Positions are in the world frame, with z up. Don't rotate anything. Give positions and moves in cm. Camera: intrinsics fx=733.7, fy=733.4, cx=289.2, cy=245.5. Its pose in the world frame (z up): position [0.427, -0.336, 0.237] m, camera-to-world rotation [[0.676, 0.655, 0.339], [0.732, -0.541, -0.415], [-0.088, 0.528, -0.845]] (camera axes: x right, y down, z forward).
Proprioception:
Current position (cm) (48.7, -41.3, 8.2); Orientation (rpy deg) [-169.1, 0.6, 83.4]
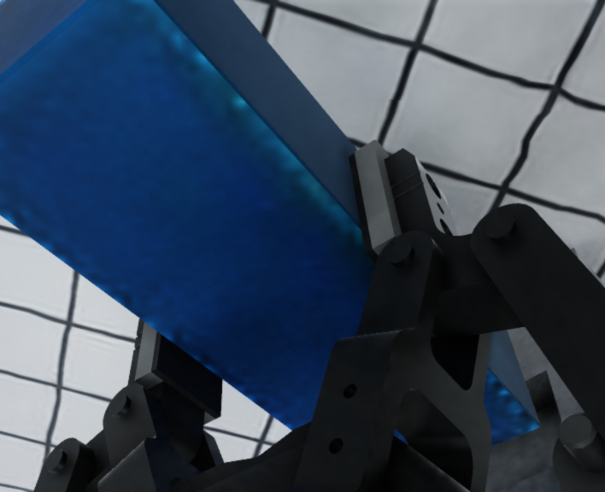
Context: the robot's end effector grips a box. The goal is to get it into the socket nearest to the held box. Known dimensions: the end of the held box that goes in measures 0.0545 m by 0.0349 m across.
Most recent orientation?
[-169.1, 0.6, 83.4]
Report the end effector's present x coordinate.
48.7
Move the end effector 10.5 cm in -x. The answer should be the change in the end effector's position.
(-10.5, 0.0, 0.0)
